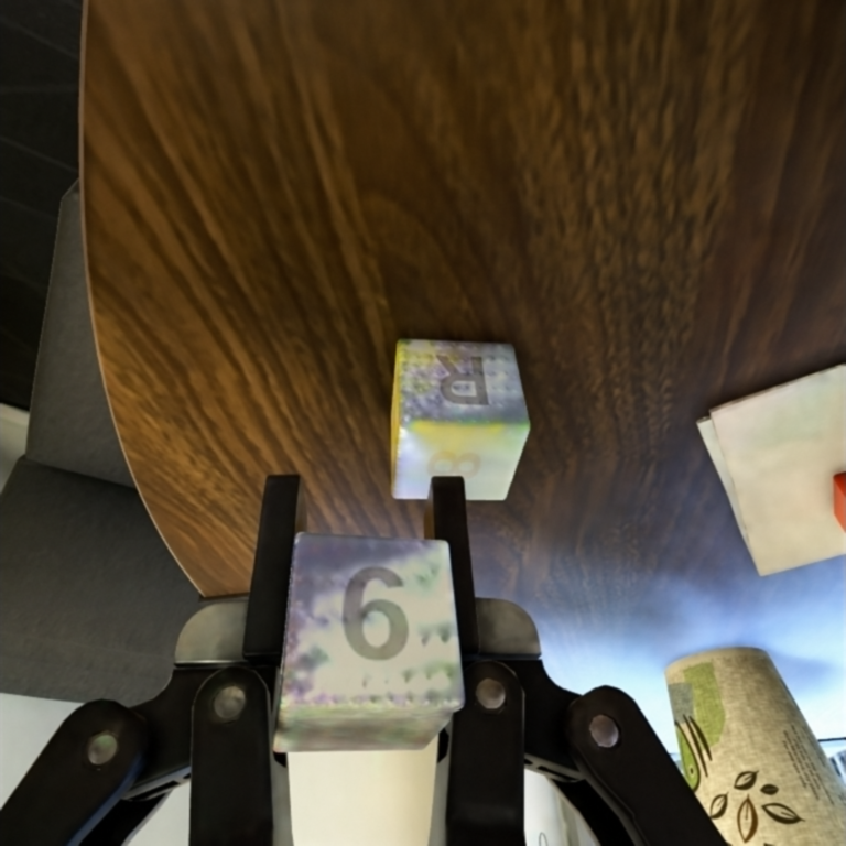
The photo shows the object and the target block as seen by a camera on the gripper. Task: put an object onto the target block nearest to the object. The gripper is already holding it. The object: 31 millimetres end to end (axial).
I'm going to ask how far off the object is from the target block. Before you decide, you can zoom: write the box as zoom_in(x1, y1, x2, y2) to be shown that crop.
zoom_in(140, 300, 640, 800)
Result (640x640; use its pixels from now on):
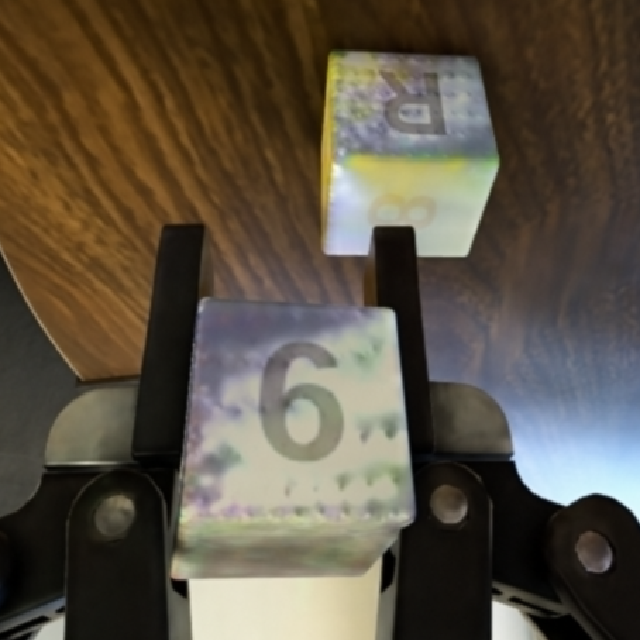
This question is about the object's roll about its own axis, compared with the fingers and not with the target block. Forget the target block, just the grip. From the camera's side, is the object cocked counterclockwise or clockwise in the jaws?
clockwise
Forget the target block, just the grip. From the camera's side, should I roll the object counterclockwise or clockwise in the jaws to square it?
counterclockwise
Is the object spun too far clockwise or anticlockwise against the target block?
clockwise
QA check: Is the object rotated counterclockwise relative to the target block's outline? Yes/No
No
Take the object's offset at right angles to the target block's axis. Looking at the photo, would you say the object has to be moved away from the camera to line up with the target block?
No
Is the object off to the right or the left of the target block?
It's off to the left.
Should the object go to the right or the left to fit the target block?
It should go to the right.
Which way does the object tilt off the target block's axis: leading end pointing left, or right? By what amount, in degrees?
left, 0.8°
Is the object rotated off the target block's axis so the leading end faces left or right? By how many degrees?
left, 0.8°
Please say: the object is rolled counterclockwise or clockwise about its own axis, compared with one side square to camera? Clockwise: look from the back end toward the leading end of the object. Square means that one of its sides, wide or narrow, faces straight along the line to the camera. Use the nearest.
clockwise
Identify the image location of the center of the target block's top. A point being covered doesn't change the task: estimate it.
(406, 213)
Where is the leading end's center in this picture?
(285, 346)
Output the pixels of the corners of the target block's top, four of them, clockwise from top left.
(331, 158), (502, 163), (468, 259), (321, 257)
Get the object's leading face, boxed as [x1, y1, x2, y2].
[187, 292, 396, 389]
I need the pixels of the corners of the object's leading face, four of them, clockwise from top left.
(199, 292), (396, 305), (353, 389), (187, 382)
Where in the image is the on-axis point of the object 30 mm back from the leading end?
(284, 548)
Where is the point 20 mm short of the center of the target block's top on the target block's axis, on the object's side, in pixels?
(416, 308)
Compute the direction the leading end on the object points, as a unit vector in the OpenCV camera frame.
[-0.06, -0.75, 0.66]
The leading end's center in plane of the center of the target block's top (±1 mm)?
no
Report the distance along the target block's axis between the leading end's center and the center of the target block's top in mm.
25 mm
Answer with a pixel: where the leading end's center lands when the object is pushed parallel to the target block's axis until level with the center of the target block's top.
(288, 221)
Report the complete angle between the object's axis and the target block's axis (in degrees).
0.8°
